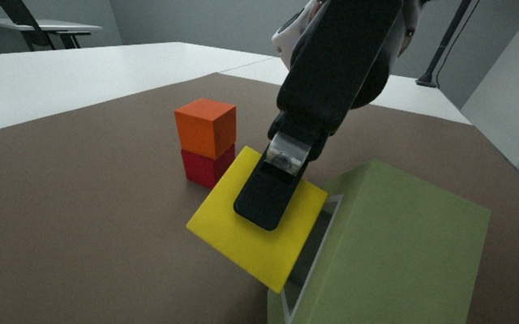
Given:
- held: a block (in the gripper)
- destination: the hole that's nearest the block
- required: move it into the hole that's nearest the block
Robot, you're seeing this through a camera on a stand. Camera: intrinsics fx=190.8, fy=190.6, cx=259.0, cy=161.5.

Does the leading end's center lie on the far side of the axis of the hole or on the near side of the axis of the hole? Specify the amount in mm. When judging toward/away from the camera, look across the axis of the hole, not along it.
Can't tell exactly from this view: probably between 5.0 mm to the near side and 5.0 mm to the far side. A closer look or another angle would help.
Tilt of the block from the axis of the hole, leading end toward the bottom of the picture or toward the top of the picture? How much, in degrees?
down, 5°
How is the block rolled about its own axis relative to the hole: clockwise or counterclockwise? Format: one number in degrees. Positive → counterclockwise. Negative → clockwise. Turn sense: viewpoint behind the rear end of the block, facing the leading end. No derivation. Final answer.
9
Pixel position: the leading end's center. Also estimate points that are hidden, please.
(295, 239)
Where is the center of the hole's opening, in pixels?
(304, 245)
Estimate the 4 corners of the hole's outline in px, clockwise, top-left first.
(312, 204), (338, 201), (290, 317), (281, 275)
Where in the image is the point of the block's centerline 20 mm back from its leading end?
(265, 219)
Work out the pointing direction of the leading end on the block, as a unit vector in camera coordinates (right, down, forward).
[0.85, 0.50, -0.18]
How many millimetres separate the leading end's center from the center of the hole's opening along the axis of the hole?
5.3 mm
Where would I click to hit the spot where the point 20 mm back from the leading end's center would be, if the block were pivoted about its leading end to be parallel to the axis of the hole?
(263, 222)
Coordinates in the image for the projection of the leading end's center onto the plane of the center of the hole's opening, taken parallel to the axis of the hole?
(304, 244)
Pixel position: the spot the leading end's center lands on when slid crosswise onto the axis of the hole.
(295, 240)
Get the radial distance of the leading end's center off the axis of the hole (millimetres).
0.7 mm
